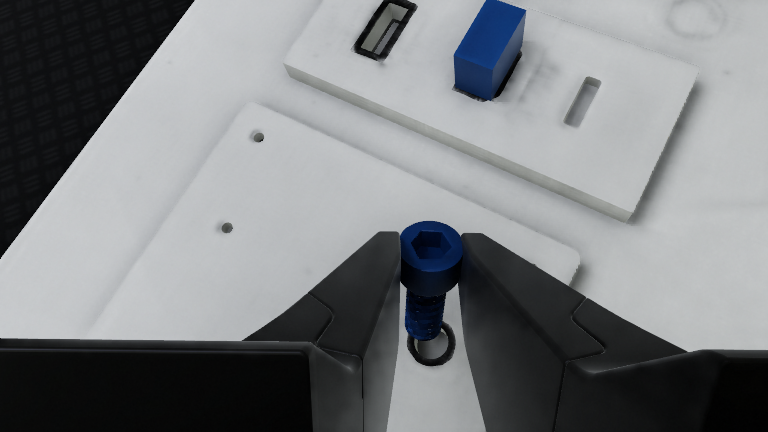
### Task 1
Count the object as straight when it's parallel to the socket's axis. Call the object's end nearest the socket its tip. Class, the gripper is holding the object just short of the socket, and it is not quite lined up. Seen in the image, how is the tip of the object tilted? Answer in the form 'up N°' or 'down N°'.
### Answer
down 23°
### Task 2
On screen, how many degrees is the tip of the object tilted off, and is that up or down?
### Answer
23°, down
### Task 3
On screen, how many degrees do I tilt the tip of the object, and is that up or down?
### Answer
23°, up
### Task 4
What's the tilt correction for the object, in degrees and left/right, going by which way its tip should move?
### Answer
8° right
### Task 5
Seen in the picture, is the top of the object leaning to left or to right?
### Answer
right
